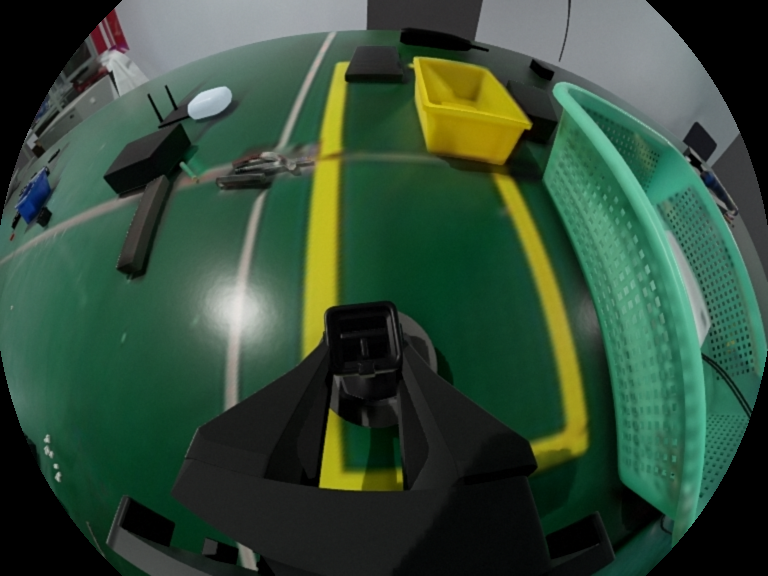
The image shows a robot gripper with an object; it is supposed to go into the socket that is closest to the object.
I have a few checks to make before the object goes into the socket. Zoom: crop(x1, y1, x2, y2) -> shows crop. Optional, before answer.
crop(290, 260, 490, 460)
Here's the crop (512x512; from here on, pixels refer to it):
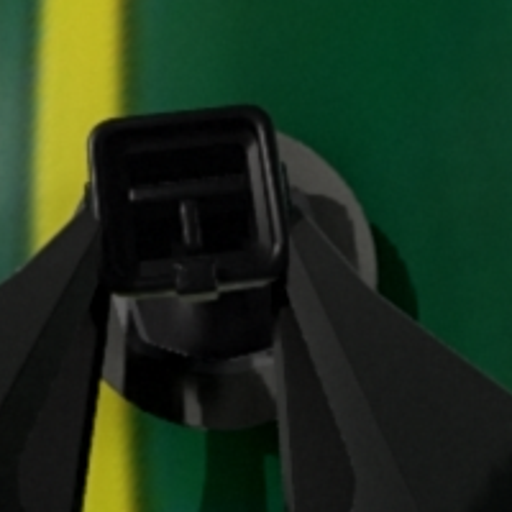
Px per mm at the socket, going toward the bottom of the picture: 5.1
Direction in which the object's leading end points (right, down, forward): [-0.03, 0.40, 0.92]
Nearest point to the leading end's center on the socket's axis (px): x=220, y=267
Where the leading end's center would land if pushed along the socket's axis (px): x=192, y=230

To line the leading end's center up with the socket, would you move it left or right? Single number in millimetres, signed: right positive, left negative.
5.3

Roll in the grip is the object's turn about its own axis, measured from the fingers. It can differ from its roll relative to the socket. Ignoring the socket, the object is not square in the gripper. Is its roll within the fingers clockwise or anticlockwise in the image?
Anticlockwise
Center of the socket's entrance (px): x=219, y=270
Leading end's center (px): x=192, y=224
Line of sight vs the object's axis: 11°

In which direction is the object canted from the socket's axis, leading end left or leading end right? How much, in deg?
1° right

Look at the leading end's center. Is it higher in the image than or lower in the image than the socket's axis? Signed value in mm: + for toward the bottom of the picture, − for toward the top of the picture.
-7.9
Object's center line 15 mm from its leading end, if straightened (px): x=190, y=207
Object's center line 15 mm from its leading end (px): x=188, y=207
